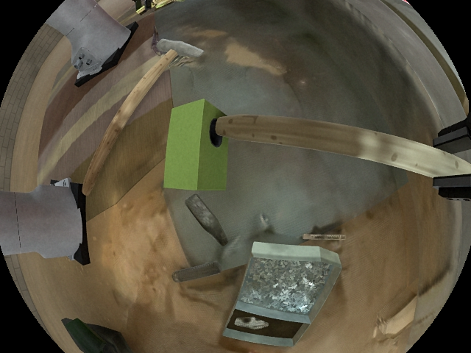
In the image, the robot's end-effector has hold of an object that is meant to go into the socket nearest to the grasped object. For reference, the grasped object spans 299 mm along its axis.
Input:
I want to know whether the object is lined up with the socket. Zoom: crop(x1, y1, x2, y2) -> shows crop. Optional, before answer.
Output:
crop(200, 60, 330, 190)
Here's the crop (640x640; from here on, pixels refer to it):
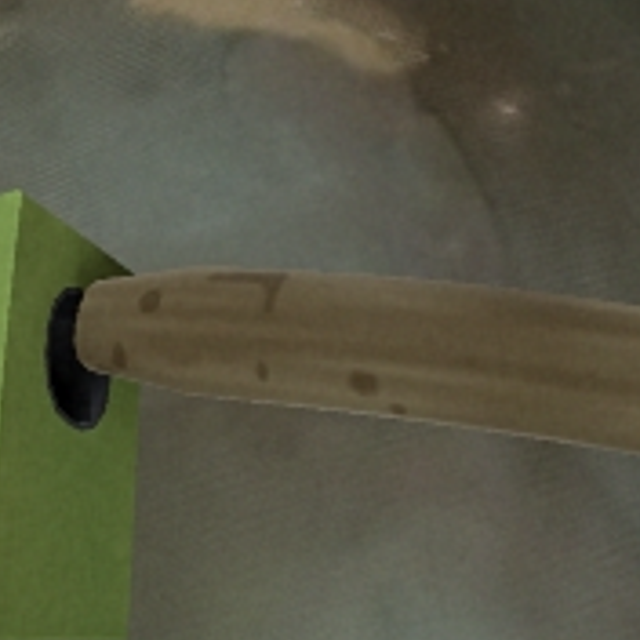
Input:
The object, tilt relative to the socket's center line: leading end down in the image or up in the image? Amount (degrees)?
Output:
up, 8.6°
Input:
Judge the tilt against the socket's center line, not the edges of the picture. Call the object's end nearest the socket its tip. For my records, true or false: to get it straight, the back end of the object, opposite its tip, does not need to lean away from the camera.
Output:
False
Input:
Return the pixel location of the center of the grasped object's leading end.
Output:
x=97, y=326
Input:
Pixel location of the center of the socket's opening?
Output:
x=80, y=358
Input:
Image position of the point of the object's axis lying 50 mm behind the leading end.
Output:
x=384, y=343
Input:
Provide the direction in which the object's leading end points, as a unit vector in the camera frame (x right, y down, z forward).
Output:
[-0.88, -0.18, 0.45]
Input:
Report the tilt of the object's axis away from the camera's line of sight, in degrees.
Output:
56.3°
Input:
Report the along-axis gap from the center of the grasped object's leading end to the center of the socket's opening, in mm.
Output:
3.7 mm
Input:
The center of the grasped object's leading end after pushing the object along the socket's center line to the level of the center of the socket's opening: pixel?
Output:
x=79, y=328
